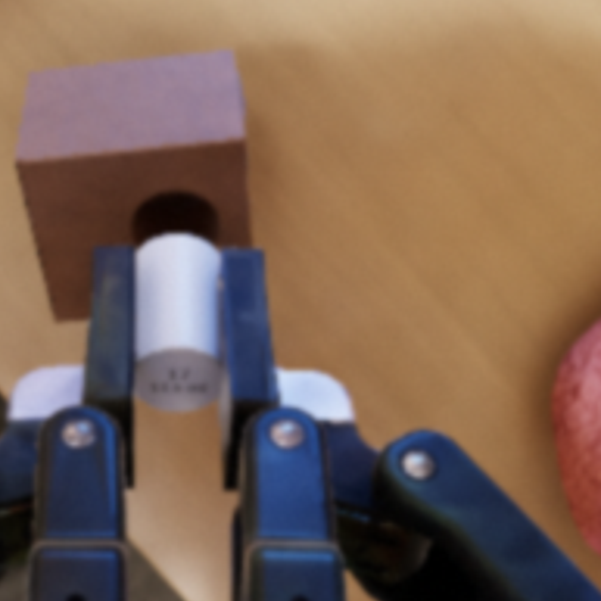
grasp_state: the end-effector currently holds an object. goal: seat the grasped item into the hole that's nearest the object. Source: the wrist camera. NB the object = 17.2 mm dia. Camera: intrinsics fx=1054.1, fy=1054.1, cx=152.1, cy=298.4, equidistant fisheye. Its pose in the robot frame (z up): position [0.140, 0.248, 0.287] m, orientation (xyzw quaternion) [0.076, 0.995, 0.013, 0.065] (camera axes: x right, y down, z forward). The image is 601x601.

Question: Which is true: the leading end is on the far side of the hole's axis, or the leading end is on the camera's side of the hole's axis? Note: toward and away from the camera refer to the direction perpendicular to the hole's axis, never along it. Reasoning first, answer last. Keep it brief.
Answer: Leading end at (177, 268), hole at (175, 226)
Gap along the axis ≈ 19.3 mm
Pushed straight in, it lands at (174, 203)
Its miss has a component of 23.5 px towards the camera
Scale that way ≈ 3.89 px/mm
Offset = 23.5 / 3.89 = 6.0 mm
Final answer: camera's side
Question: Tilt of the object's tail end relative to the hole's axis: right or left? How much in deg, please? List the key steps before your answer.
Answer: Leading end at (177, 268)
20 mm back along its center line: (178, 349)
If it were straight, that would be at (180, 347)
The difference has a component of 2.0 px left
At about 5.89 px/mm, that's 2.0 / 5.89 = 0.3 mm
Its tail end leans asin(0.3 / 20) = 1° that way, so its leading end points right
Final answer: left, 1 degree
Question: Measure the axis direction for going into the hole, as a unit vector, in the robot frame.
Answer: [0.00, -0.67, -0.74]
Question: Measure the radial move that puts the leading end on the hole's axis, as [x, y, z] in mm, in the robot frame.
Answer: [0.9, 4.4, -4.0]
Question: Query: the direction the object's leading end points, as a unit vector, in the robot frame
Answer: [-0.02, -0.68, -0.73]
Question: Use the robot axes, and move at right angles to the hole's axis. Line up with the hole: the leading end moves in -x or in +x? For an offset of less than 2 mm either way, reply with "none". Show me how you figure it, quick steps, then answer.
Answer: Move right ≈ 0.0 mm, along [-0.99, 0.11, -0.10]
Move away from the camera ≈ 6.0 mm, along [0.15, 0.73, -0.67]
x: 0.0 × -0.99 + 6.0 × 0.15 = 0.9 mm
Final answer: none
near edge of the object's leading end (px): (175, 233)
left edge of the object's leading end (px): (130, 270)
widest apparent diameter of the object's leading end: 94 px
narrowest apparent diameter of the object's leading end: 68 px
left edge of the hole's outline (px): (130, 228)
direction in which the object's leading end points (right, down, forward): [0.01, -0.70, 0.71]
